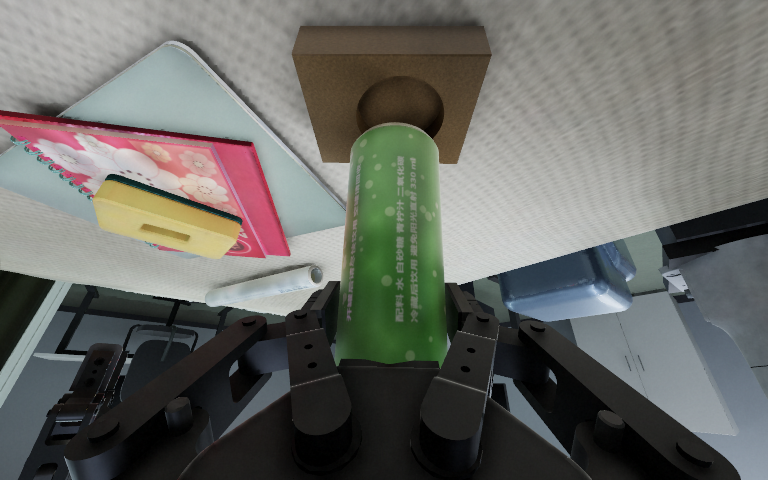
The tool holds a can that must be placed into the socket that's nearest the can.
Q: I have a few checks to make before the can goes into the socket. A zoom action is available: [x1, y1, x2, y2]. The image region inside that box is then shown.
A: [270, 0, 710, 440]
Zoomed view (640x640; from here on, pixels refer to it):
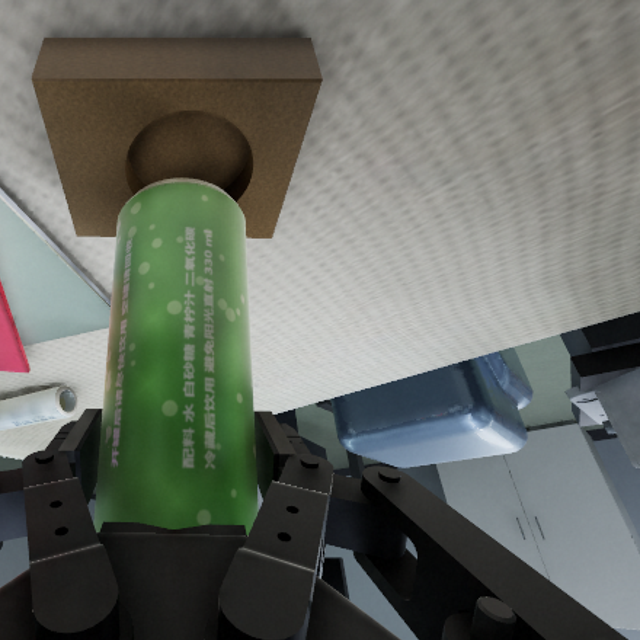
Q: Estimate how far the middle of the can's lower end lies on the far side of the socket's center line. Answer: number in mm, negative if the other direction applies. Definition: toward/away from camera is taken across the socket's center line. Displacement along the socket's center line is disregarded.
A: 8
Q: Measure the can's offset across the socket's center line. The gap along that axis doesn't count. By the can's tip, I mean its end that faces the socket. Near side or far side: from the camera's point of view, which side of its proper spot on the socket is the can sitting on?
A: Far side
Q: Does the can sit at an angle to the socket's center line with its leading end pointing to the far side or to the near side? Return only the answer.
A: near side
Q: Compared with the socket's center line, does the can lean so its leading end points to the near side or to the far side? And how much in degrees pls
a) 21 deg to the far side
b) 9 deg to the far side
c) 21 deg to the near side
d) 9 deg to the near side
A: d
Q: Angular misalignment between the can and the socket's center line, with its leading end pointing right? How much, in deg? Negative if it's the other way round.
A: 1
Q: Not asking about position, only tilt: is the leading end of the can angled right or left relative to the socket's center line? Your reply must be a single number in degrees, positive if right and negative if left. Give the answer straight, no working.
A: 1
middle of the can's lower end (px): (181, 216)
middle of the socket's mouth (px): (188, 173)
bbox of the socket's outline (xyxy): [125, 110, 253, 221]
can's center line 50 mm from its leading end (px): (179, 319)
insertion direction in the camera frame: [0.02, -0.88, 0.47]
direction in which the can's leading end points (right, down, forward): [0.03, -0.95, 0.33]
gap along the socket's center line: 18 mm
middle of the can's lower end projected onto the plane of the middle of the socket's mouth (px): (181, 187)
